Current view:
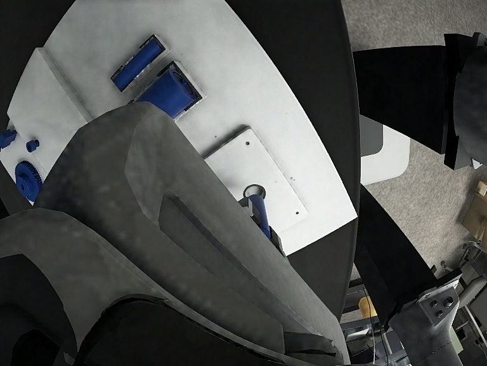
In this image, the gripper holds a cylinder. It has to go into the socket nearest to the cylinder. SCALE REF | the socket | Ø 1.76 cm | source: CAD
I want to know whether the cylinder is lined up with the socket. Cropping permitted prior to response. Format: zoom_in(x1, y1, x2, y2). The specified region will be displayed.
zoom_in(210, 140, 310, 240)
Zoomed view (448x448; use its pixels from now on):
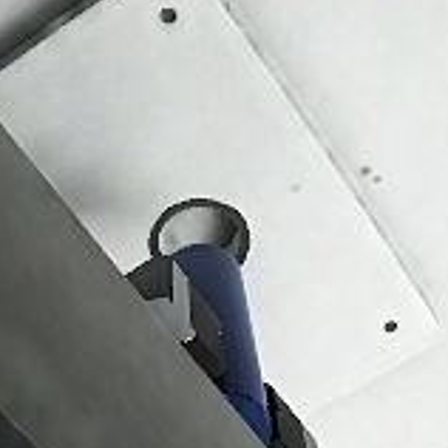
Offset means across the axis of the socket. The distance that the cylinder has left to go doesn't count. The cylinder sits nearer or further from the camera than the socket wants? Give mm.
Nearer, 4.7 mm.
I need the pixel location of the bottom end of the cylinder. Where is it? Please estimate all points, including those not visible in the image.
(200, 279)
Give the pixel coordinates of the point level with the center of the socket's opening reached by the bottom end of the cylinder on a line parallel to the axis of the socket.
(195, 224)
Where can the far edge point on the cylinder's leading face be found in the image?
(203, 316)
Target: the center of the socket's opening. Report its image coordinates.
(199, 243)
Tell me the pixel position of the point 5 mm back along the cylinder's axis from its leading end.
(201, 292)
